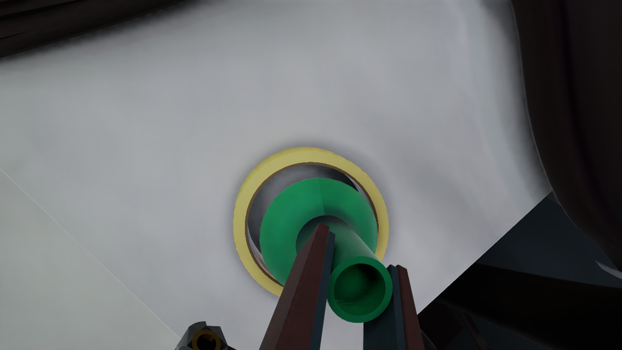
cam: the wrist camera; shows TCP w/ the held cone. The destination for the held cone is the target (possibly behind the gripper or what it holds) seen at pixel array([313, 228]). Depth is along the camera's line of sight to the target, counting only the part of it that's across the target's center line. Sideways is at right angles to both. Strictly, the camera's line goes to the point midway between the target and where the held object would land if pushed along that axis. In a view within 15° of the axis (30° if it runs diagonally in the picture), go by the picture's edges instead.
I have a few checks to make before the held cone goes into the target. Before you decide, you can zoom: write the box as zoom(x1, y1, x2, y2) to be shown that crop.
zoom(170, 80, 410, 320)
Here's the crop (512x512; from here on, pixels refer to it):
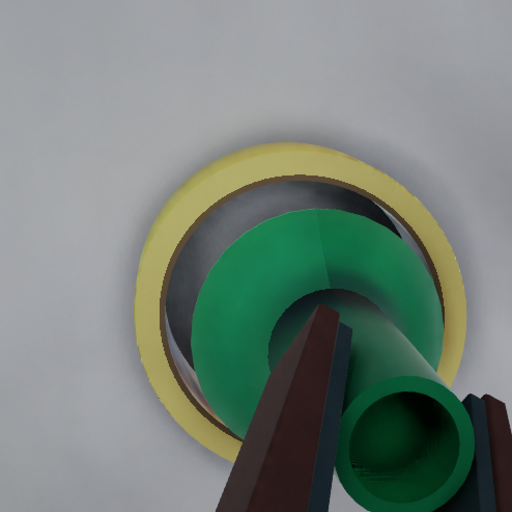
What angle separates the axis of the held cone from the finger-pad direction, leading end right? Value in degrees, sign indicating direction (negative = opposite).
-1
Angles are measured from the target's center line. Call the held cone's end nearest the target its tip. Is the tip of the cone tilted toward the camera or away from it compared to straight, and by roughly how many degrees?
Away from the camera, 2°
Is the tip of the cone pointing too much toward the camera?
No
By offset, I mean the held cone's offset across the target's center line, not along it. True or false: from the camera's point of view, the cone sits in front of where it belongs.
False
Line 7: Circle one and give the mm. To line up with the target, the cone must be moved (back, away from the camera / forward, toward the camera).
Forward, toward the camera, 5 mm
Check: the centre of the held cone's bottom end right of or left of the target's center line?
Right
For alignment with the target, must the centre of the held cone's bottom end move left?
Yes
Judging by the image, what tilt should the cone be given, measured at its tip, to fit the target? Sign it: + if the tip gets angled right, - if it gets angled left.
2°
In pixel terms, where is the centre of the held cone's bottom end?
(318, 334)
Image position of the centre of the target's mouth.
(306, 316)
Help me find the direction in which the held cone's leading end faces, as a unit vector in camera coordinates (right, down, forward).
[-0.12, -0.04, 0.99]
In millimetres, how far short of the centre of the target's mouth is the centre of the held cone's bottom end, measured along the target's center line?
Hard to tell from nearly end-on: about 0 to 10 mm. A look from the side would settle it.
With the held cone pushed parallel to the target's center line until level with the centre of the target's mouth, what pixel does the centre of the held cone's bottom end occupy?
(315, 329)
